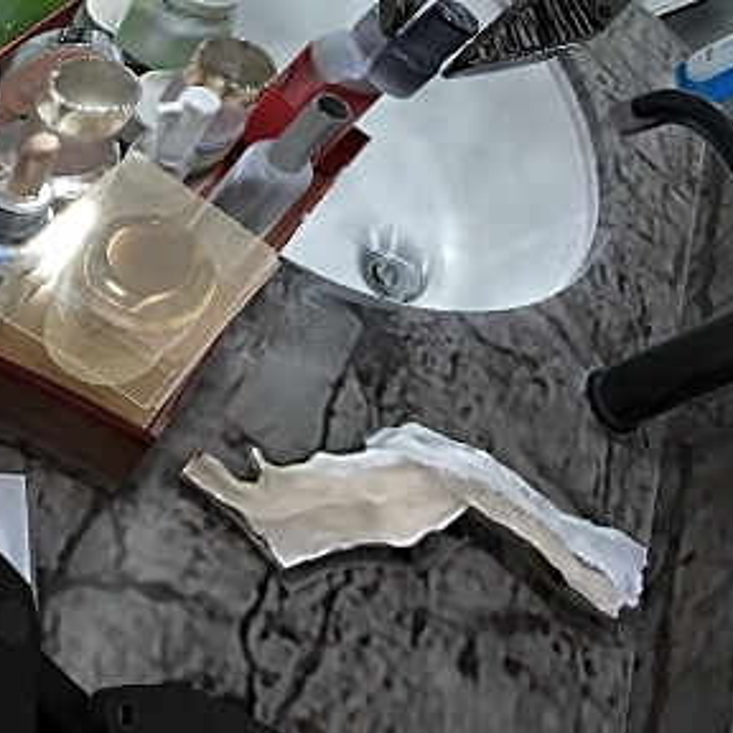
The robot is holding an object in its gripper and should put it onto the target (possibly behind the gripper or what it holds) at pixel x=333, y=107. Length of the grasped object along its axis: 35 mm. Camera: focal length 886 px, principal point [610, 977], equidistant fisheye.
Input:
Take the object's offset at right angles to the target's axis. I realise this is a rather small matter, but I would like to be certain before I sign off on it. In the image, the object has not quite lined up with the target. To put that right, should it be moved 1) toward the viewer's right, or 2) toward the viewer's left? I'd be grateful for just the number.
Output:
2
